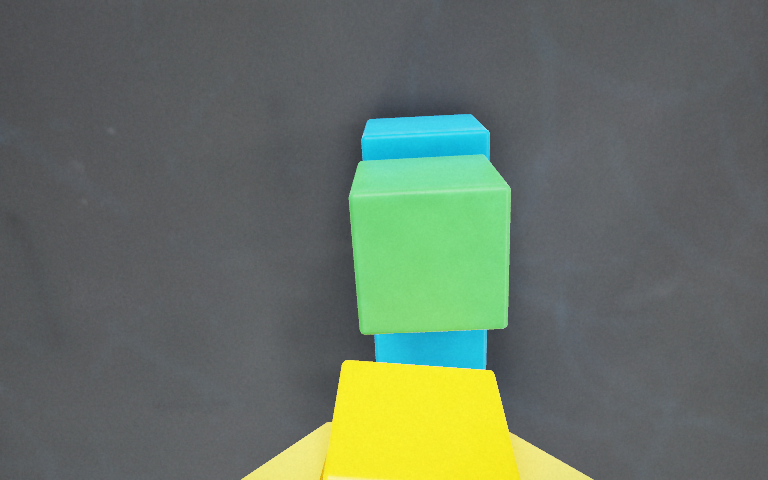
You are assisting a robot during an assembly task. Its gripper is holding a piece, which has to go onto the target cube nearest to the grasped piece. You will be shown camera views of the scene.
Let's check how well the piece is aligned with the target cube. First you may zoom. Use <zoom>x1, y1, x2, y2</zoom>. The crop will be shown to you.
<zoom>300, 160, 590, 450</zoom>
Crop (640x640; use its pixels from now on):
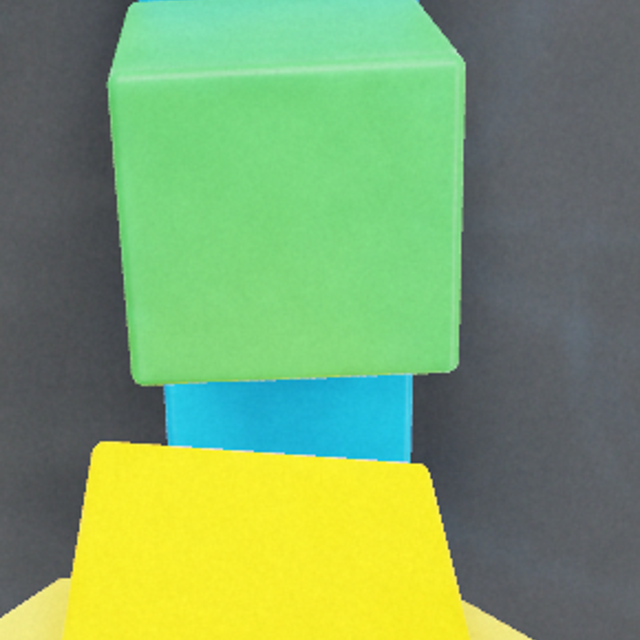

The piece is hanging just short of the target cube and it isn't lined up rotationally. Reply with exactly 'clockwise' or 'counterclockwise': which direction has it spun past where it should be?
clockwise

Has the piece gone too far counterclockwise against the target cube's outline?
No

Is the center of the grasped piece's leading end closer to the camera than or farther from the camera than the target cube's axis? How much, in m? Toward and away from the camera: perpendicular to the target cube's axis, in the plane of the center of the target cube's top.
closer, 0.001 m

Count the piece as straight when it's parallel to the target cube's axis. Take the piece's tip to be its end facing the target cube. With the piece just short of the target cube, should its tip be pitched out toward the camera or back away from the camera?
Back away from the camera

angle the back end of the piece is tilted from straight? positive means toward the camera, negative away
-3.2°

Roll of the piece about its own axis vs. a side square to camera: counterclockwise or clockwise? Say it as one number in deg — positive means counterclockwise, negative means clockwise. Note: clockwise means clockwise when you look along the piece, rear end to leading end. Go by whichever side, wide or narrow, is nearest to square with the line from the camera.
-5.9
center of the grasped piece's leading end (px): [247, 578]
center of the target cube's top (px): [288, 395]
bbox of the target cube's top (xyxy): [156, 277, 417, 504]
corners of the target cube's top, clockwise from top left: [156, 286], [417, 277], [412, 497], [169, 504]
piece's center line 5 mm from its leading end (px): [248, 617]
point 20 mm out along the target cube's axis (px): [301, 494]
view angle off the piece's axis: 42.2°
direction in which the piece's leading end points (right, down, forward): [0.03, -0.40, 0.92]
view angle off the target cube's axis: 31.0°
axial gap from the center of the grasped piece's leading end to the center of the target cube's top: 0.034 m
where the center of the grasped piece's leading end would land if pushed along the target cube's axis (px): [238, 393]
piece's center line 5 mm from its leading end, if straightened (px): [249, 614]
